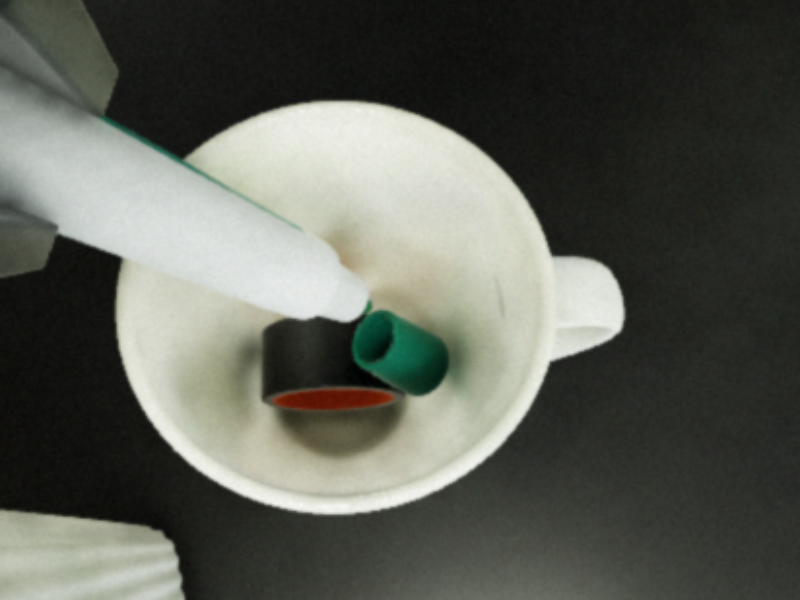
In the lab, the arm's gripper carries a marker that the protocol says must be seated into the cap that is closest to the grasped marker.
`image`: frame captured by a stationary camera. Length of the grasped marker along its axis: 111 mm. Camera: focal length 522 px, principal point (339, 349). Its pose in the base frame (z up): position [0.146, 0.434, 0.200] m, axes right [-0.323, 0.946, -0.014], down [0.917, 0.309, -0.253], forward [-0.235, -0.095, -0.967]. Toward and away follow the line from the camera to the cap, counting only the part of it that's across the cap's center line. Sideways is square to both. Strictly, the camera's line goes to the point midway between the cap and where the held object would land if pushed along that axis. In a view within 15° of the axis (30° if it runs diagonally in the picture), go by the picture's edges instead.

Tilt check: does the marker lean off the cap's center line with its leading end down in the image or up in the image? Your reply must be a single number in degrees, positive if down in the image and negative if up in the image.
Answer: -5
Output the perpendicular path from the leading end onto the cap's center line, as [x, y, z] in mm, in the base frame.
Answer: [4.4, -3.3, -3.3]
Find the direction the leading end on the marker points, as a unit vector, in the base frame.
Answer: [-0.19, 0.58, -0.79]
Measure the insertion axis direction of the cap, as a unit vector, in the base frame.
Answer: [-0.04, 0.68, -0.73]
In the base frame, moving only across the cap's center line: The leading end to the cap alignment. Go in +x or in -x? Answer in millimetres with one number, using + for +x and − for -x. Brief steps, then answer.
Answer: Move down in the image ≈ 5.8 mm, along [0.93, -0.24, -0.28]
Move away from the camera ≈ 2.7 mm, along [-0.36, -0.69, -0.62]
x: 5.8 × 0.93 + 2.7 × -0.36 = 4.4 mm
Answer: 4.4
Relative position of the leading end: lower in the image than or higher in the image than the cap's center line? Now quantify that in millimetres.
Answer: higher, 5.8 mm
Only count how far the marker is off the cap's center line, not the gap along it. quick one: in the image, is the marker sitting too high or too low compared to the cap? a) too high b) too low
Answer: a
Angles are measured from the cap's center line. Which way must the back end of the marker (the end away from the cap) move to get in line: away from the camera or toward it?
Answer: Away from the camera
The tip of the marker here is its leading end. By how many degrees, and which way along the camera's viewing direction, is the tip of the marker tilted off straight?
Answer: 9° away from the camera
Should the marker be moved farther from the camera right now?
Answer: Yes
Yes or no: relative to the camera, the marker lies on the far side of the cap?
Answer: No
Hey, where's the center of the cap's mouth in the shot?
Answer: (373, 338)
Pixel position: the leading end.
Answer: (367, 307)
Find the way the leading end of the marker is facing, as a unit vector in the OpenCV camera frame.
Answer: [0.62, 0.21, 0.76]
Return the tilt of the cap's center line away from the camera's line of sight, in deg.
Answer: 47°
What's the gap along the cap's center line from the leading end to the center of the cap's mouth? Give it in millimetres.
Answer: 9.8 mm
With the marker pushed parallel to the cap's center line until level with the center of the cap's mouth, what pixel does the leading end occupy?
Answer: (391, 323)
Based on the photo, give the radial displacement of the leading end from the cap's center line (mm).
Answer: 6.4 mm
